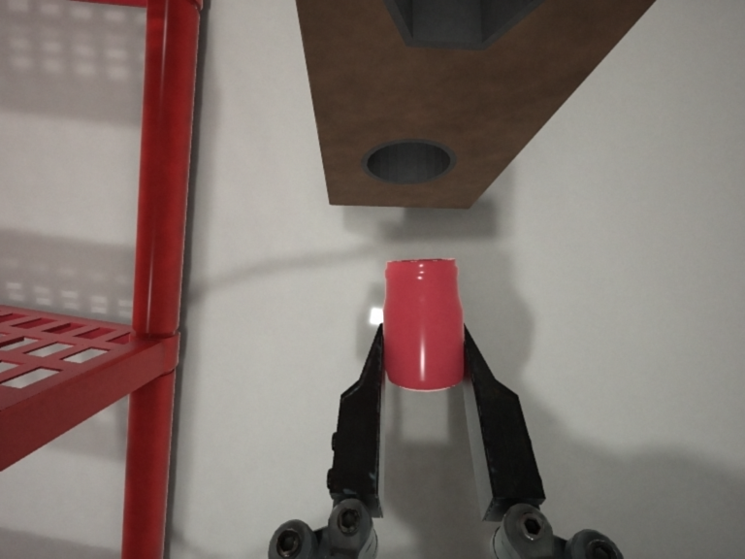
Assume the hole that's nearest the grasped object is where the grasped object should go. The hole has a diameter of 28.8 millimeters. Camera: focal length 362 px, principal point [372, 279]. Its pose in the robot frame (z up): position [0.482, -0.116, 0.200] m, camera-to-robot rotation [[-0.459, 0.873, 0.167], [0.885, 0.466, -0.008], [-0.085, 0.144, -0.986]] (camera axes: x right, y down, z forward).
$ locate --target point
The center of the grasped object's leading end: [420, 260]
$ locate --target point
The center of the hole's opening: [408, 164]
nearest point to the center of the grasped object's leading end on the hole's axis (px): [408, 258]
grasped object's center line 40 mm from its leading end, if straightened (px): [422, 381]

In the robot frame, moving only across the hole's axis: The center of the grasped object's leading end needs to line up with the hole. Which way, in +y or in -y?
-y
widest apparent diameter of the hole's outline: 84 px
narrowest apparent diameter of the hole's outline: 40 px
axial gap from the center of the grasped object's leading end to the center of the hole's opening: 33.7 mm

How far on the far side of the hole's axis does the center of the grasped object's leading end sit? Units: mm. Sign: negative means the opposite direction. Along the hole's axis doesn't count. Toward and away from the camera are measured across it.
3.1

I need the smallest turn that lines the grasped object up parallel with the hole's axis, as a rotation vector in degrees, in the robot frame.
[7, -12, -2]

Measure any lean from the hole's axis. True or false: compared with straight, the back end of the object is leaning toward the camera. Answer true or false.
false
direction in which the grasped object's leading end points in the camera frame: [-0.05, -1.00, -0.08]

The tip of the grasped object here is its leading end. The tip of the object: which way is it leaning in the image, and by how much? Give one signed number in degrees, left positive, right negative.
2°

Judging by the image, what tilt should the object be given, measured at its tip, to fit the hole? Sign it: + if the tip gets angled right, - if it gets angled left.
2°
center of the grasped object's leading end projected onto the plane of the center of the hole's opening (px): [419, 168]
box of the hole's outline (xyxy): [366, 142, 450, 182]

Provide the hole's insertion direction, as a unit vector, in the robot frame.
[-0.84, -0.45, -0.31]
